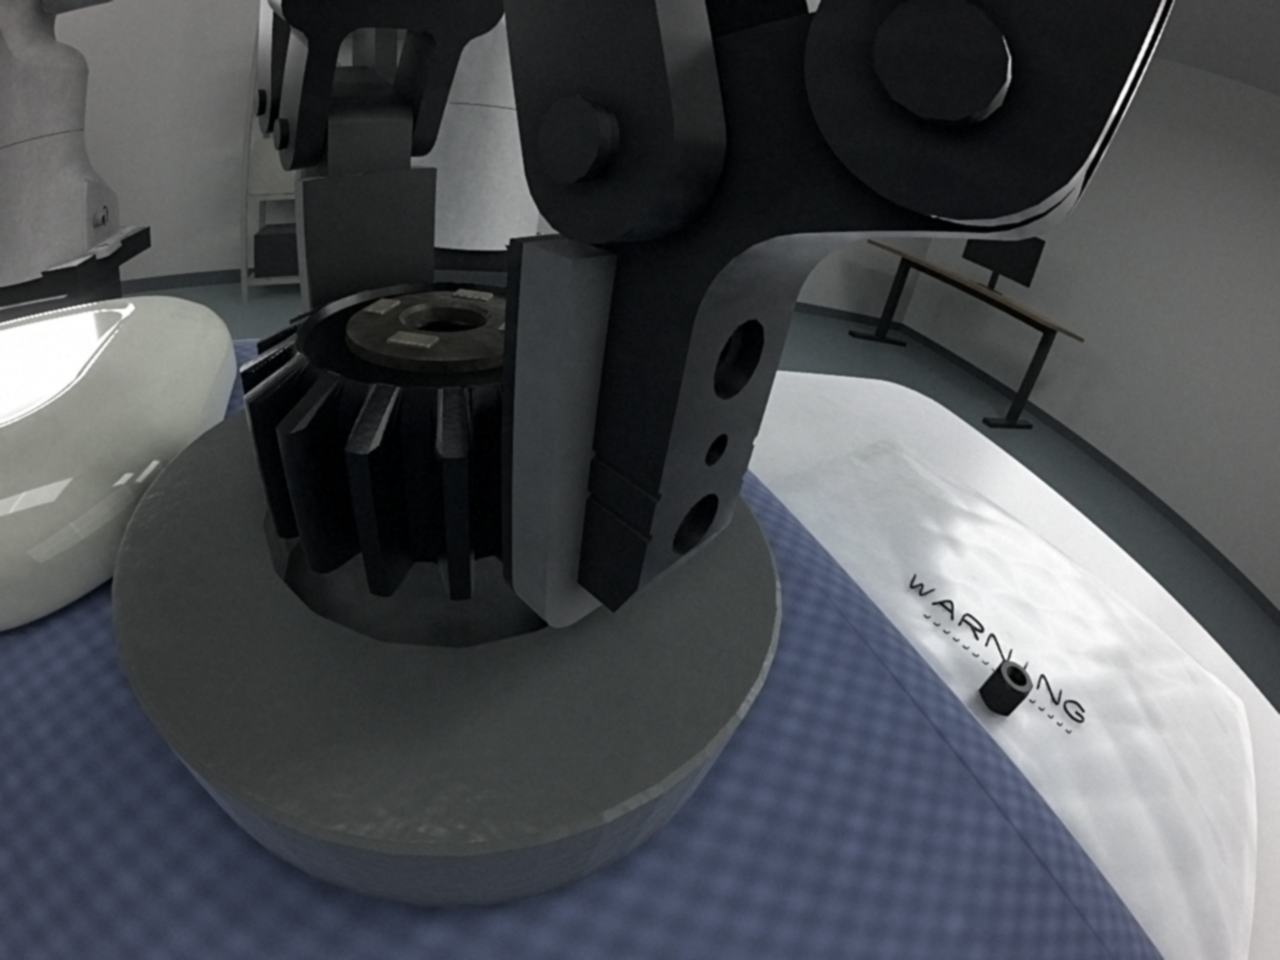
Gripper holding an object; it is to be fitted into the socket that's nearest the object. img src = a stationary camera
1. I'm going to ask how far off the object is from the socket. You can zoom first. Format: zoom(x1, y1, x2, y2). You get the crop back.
zoom(30, 90, 610, 670)
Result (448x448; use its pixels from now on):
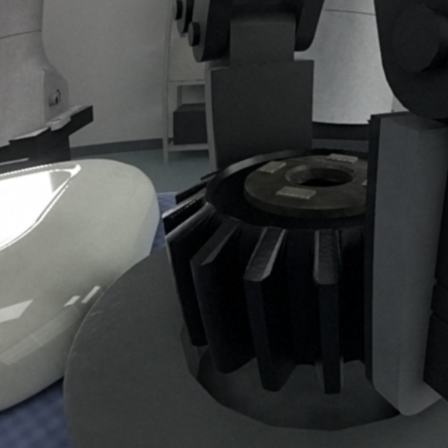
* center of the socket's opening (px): [320, 317]
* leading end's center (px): [320, 291]
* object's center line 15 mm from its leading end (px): [320, 217]
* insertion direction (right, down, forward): [-0.21, 0.82, 0.53]
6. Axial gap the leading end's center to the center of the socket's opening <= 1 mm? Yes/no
no
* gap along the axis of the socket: 5.3 mm
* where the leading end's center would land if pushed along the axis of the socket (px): [320, 315]
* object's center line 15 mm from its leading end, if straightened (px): [323, 216]
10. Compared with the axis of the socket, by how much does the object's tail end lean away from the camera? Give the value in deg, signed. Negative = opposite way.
-1
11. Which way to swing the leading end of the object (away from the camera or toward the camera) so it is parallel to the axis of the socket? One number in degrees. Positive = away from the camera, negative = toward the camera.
-1
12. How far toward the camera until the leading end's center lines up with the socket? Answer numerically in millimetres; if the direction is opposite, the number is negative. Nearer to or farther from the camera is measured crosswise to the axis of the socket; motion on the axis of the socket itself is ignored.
0.7
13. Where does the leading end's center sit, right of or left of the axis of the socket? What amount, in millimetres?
0.0 mm
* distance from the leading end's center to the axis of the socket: 0.7 mm
